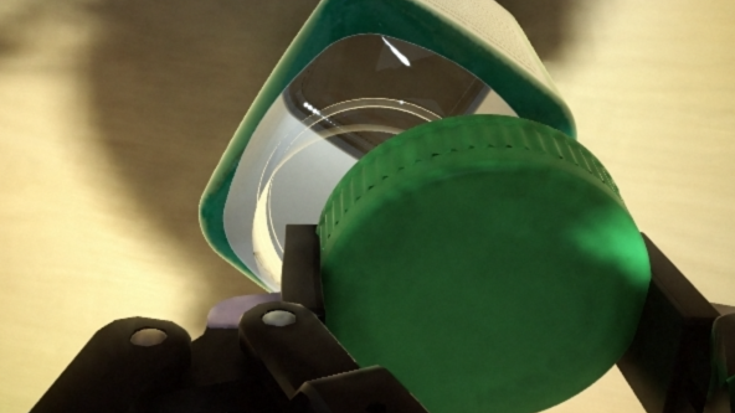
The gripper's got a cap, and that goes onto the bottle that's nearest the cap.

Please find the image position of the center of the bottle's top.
(371,215)
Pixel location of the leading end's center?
(467,253)
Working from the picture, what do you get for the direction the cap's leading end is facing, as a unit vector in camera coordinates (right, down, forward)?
[0.04, -0.53, 0.85]
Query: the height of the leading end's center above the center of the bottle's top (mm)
34.4 mm
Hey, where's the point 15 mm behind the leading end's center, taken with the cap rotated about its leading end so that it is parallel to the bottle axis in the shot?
(470,288)
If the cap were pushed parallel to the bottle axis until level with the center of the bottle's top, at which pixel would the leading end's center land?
(460,192)
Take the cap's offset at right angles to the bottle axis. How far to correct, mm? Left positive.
20.3 mm
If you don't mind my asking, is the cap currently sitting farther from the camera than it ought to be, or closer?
closer
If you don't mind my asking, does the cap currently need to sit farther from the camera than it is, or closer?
farther
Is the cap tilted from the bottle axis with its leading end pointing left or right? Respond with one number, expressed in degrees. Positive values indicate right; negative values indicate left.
-7
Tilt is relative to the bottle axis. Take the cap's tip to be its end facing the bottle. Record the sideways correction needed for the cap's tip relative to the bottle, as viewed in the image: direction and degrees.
Right, 7°
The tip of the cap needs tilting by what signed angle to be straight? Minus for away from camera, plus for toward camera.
-10°
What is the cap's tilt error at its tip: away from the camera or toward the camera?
The tip is off by 10° toward the camera.
